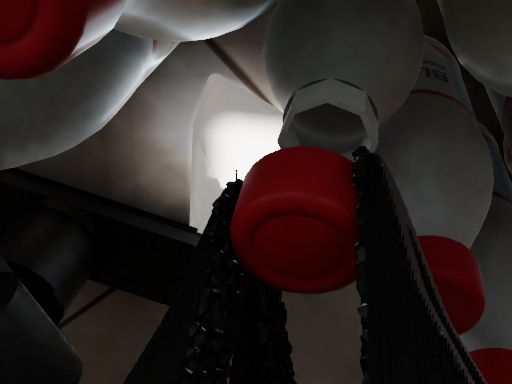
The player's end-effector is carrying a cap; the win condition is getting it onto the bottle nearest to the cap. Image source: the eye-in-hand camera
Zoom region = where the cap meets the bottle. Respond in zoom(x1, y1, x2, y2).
zoom(180, 60, 450, 330)
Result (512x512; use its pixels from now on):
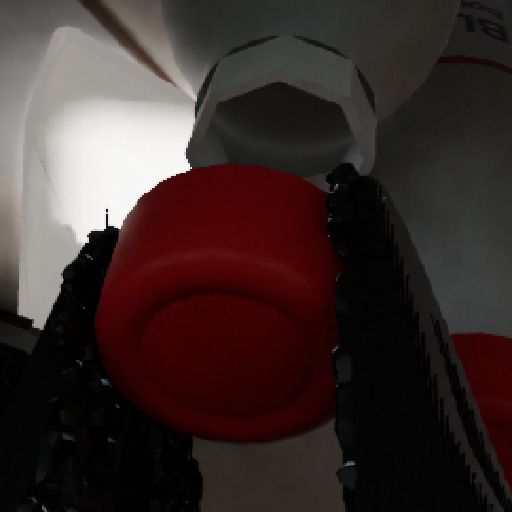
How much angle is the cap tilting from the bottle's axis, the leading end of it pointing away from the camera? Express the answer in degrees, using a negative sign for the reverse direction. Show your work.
Leading end at [242, 270]
10 mm back along its center line: [231, 331]
If it were straight, that would be at [232, 325]
The difference has a component of 6.7 px away from the camera
At about 7.31 px/mm, that's 6.7 / 7.31 = 0.9 mm
Its back end leans asin(0.9 / 10) = 5° that way, so its leading end points towards the camera
Answer: -5
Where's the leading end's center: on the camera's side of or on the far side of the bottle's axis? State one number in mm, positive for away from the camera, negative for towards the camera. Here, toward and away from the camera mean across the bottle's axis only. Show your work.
Leading end at [242, 270], bottle at [278, 157]
Gap along the axis ≈ 19.7 mm
Pushed straight on, it lands at [259, 182]
Its miss has a component of 27.8 px away from the camera
Scale that way ≈ 6.77 px/mm
Offset = 27.8 / 6.77 = 4.1 mm
Answer: 4.1
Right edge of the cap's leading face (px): [372, 293]
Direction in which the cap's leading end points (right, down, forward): [0.20, -0.63, 0.75]
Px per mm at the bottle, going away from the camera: 6.9
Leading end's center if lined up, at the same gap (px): [263, 243]
